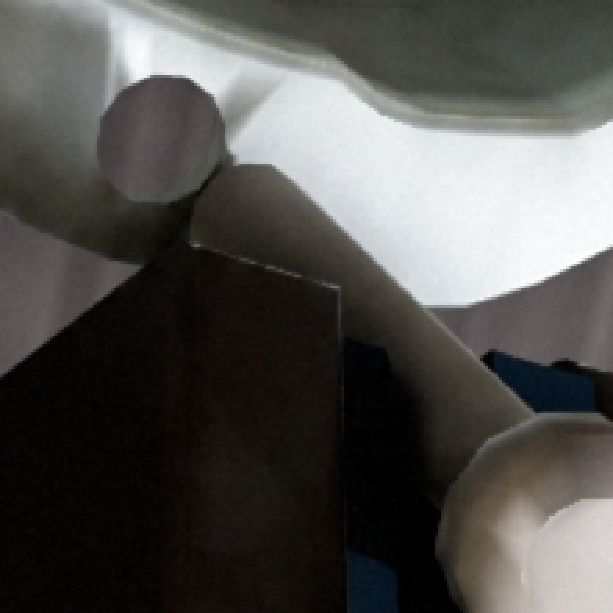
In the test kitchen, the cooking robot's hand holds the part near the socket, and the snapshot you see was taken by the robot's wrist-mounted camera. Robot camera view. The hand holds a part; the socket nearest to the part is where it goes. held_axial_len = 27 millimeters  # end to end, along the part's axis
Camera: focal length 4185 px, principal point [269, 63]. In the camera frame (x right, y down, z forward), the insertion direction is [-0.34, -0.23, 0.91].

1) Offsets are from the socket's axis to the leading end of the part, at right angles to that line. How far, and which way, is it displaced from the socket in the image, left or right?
2 mm right
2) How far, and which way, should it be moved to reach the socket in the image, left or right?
2 mm left
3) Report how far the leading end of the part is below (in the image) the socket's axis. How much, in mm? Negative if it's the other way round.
2
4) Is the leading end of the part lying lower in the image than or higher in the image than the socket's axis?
lower
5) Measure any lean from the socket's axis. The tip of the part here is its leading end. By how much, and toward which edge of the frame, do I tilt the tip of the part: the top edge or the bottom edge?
7° toward the bottom edge
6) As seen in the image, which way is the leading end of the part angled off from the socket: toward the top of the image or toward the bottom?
top
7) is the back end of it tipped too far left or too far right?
right
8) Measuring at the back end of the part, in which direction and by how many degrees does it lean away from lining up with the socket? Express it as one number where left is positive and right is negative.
-2°
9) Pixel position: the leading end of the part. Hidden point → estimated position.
[239, 211]
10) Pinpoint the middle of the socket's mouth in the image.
[160, 139]
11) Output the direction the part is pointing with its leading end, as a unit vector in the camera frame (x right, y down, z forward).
[-0.37, -0.34, 0.86]
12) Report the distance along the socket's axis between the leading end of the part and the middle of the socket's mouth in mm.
2 mm
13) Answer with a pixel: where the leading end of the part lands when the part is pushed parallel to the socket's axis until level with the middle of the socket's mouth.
[224, 198]
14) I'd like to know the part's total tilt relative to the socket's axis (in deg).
7°
